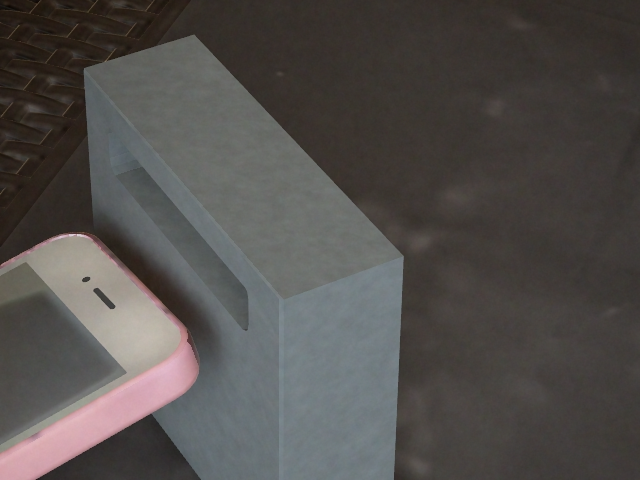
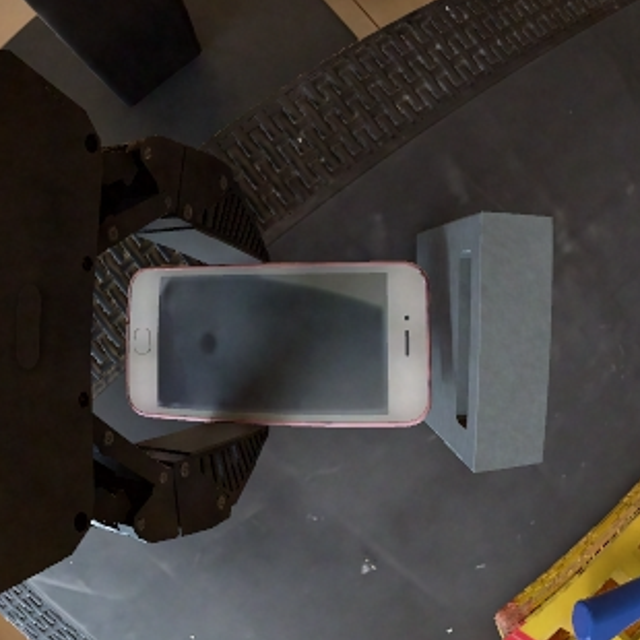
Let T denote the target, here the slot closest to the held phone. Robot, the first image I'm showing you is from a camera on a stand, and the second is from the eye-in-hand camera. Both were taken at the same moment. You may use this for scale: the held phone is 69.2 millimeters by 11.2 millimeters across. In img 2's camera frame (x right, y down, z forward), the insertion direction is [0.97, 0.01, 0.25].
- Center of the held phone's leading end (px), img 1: [147, 294]
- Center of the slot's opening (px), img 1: [175, 227]
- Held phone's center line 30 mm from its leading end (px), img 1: [36, 356]
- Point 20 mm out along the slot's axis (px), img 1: [98, 253]
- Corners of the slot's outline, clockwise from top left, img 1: [107, 125], [248, 291], [248, 336], [110, 169]
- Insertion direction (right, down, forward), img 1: [0.87, -0.31, 0.39]
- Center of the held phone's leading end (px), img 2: [430, 343]
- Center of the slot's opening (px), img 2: [463, 340]
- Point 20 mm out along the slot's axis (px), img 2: [415, 341]
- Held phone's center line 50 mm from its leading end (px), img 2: [312, 344]
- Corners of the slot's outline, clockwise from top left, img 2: [459, 251], [471, 249], [467, 430], [455, 420]
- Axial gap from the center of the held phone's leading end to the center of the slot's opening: 9.5 mm
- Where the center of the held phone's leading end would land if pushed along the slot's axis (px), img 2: [451, 342]
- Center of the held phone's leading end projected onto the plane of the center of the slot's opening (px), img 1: [183, 281]
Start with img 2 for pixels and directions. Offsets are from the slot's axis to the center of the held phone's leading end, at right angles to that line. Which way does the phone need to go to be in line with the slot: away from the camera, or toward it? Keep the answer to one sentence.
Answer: It needs to go toward the camera.
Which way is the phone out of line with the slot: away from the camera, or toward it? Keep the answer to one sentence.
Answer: It is out of line away from the camera.
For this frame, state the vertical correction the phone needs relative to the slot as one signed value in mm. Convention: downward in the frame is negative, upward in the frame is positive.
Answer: +0.8 mm
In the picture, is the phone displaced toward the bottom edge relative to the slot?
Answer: Yes
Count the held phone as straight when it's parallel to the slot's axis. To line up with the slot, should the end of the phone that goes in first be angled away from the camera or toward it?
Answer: away
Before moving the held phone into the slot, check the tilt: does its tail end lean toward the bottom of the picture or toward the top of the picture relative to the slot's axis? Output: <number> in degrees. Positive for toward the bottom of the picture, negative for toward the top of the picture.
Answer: -0.5
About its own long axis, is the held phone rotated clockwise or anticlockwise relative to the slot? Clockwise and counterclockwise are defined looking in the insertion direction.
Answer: Anticlockwise
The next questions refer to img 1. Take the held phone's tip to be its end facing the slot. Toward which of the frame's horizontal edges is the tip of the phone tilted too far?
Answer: Toward the top edge
